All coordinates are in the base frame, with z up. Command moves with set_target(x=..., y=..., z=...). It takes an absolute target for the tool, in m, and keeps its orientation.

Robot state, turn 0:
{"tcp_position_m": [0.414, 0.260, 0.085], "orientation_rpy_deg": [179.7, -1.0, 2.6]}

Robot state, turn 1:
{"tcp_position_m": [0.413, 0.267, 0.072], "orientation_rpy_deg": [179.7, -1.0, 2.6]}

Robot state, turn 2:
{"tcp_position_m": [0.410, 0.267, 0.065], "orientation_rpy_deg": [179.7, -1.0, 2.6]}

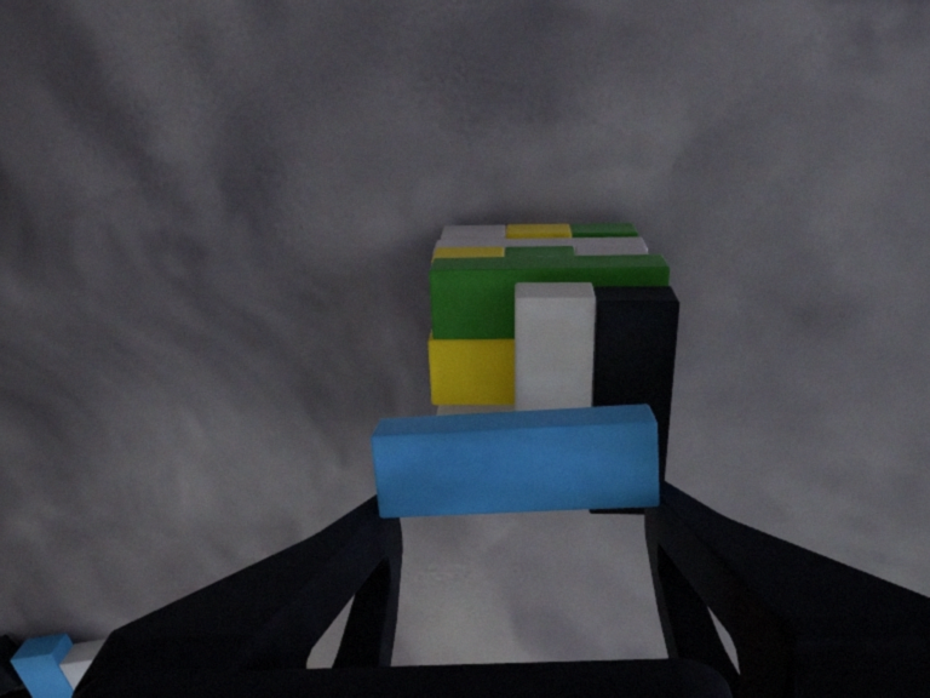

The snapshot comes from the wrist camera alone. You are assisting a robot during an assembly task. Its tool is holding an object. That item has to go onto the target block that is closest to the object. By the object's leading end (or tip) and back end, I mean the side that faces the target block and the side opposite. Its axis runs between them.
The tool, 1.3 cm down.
set_target(x=0.410, y=0.267, z=0.052)
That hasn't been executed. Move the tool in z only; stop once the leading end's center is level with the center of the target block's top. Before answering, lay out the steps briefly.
Now at [0.410, 0.267, 0.065]
Move by [0.000, 0.000, -0.029]
x: 0.410 + 0.000 = 0.410
y: 0.267 + 0.000 = 0.267
z: 0.065 - 0.029 = 0.036
Answer: set_target(x=0.410, y=0.267, z=0.036)
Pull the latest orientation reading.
[179.7, -1.0, 2.6]
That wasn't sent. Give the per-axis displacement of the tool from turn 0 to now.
[-0.004, 0.007, -0.020]
